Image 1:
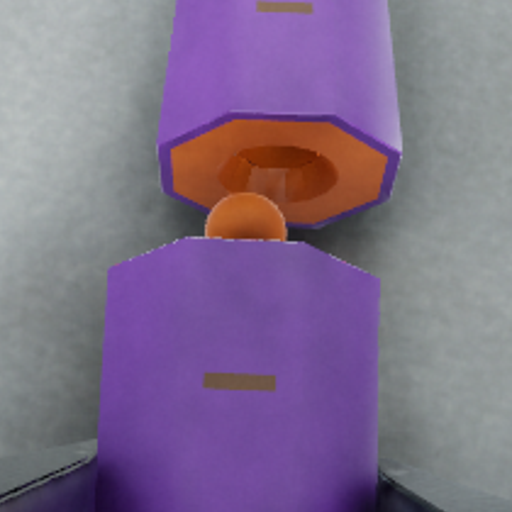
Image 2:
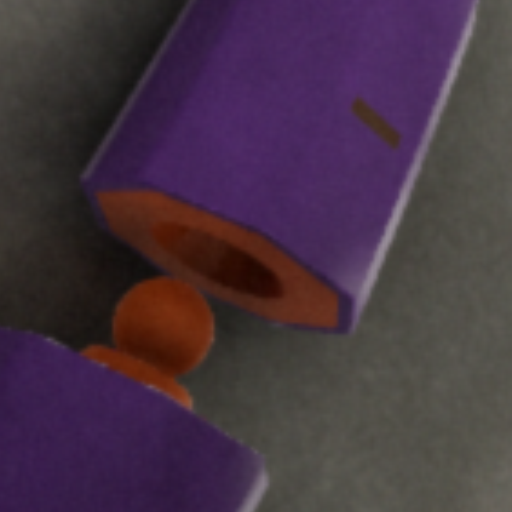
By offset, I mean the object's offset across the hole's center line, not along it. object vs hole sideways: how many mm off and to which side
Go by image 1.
4.2 mm, left
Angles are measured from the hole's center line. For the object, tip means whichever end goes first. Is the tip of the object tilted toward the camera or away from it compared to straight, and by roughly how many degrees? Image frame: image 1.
Away from the camera, 2°
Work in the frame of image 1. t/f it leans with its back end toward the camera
true
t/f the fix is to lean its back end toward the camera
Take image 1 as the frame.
false
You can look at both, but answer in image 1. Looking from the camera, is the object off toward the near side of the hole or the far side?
Near side
